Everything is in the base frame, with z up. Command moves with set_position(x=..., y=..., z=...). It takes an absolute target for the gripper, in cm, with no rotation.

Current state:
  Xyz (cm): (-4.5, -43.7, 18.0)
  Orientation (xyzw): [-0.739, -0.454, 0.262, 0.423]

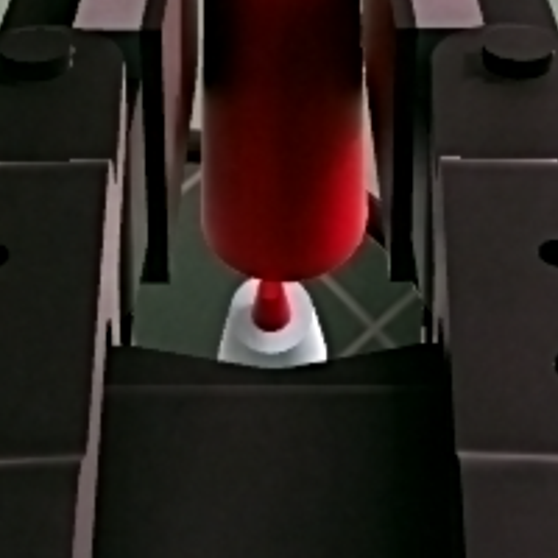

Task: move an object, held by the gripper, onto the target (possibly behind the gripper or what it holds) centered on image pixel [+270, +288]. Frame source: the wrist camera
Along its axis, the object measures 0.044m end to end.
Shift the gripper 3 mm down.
set_position(x=-4.5, y=-43.7, z=17.7)
